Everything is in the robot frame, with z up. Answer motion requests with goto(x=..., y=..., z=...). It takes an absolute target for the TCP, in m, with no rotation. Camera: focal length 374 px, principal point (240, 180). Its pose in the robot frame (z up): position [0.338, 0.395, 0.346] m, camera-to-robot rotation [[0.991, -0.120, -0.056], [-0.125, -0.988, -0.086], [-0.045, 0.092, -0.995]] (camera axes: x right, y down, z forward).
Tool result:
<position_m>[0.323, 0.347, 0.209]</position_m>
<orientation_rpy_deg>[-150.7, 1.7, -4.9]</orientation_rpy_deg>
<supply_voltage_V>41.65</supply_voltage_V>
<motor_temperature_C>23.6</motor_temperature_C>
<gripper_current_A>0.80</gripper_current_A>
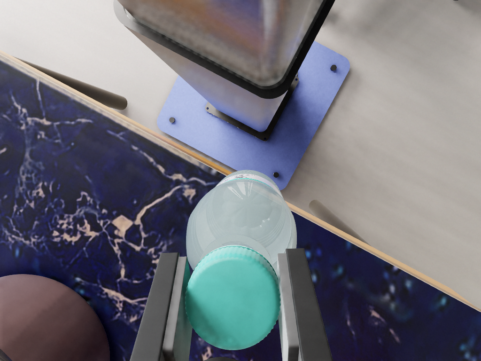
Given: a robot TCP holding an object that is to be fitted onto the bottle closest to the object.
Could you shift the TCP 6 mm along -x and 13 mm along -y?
goto(x=0.317, y=0.334, z=0.209)
